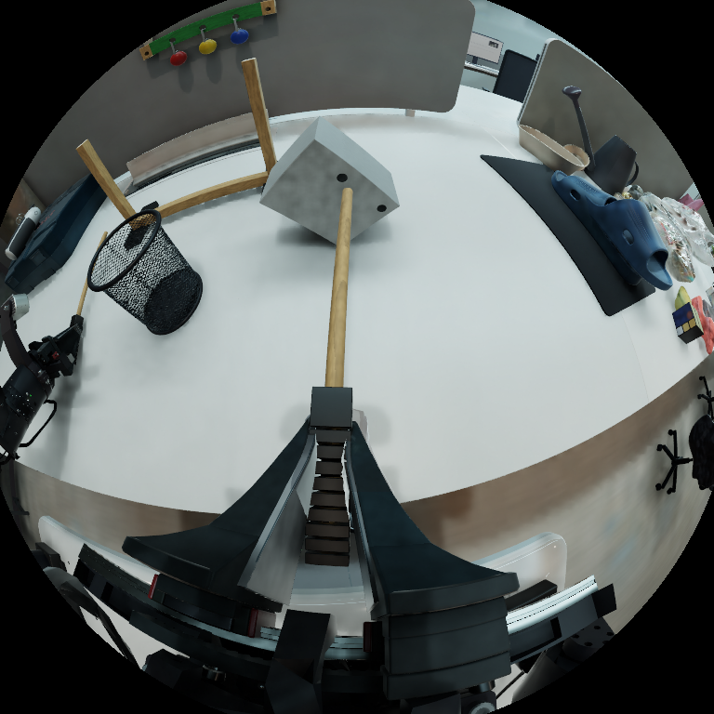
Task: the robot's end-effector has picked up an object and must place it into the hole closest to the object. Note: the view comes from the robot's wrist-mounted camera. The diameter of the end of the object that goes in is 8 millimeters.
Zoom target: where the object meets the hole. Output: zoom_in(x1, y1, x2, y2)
zoom_in(290, 140, 390, 240)
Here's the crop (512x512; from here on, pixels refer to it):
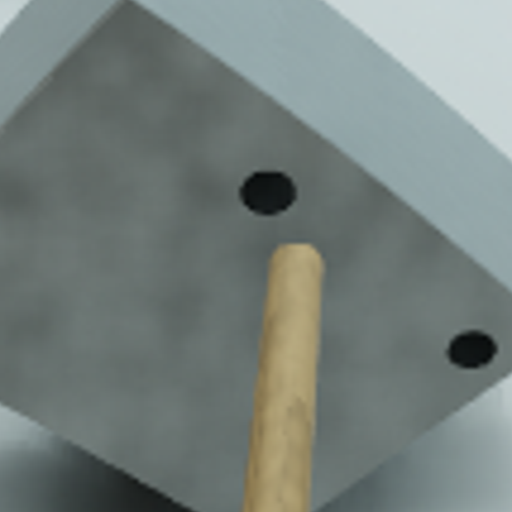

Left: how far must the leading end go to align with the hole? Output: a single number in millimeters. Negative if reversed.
4.0

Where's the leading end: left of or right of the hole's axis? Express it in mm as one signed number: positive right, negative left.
4.0

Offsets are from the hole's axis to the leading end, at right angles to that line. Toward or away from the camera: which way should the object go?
Toward the camera

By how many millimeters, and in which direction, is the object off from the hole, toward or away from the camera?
2.6 mm away from the camera

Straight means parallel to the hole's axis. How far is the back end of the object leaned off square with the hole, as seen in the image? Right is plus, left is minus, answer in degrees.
-4°

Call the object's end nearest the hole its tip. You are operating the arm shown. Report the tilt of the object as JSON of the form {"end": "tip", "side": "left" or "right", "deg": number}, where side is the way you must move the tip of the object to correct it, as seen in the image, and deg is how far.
{"end": "tip", "side": "left", "deg": 4}

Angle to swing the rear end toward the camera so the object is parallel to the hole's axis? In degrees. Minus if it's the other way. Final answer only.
-5

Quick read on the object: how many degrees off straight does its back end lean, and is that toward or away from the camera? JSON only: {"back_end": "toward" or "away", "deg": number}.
{"back_end": "toward", "deg": 5}
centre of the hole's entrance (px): (268, 192)
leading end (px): (296, 261)
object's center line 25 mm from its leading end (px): (289, 347)
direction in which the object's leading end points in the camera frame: [0.02, -0.91, 0.41]
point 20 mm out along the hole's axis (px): (269, 258)
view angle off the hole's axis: 31°
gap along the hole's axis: 17.2 mm
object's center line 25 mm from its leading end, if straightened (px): (300, 358)
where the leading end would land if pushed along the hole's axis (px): (294, 205)
